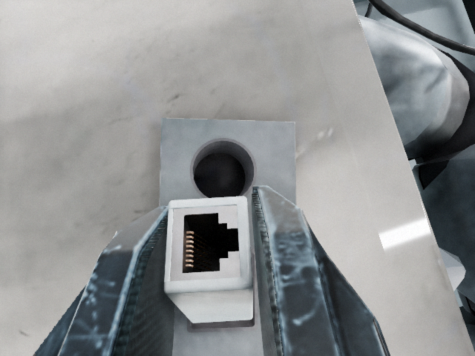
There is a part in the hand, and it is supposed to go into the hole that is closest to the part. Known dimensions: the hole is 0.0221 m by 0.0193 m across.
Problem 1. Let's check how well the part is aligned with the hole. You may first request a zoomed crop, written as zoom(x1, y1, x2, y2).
zoom(120, 136, 340, 356)
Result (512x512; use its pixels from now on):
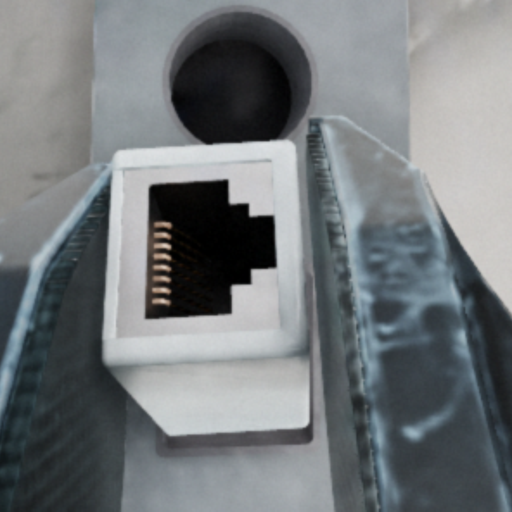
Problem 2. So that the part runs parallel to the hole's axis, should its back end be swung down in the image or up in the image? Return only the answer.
down
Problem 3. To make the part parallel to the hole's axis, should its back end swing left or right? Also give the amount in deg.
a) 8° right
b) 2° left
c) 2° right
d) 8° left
a
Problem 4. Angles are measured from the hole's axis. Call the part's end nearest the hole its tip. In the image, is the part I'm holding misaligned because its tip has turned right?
Yes
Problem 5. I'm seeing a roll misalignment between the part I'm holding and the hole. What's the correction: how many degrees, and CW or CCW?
2° CW
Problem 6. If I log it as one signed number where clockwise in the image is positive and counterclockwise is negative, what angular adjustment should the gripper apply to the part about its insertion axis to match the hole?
2°
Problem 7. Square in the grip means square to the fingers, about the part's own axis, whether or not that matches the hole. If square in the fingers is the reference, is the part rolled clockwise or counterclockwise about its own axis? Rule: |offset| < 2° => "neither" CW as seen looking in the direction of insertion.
neither
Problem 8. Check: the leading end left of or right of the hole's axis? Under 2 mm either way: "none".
none
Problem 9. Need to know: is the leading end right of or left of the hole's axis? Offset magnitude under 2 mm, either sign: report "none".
none
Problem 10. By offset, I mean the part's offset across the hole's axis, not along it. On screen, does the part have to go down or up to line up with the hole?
Down
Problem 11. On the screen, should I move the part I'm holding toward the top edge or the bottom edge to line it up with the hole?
bottom
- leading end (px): [235, 347]
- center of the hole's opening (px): [239, 358]
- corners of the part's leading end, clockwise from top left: [168, 274], [298, 266], [309, 428], [165, 437]
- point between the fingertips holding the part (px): [217, 161]
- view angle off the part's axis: 15°
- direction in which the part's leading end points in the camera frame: [0.04, 0.52, 0.86]
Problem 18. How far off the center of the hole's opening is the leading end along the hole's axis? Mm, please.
Hard to tell from nearly end-on: roughly 0 to 12 mm. A look from the side would settle it.
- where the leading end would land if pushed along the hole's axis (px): [231, 336]
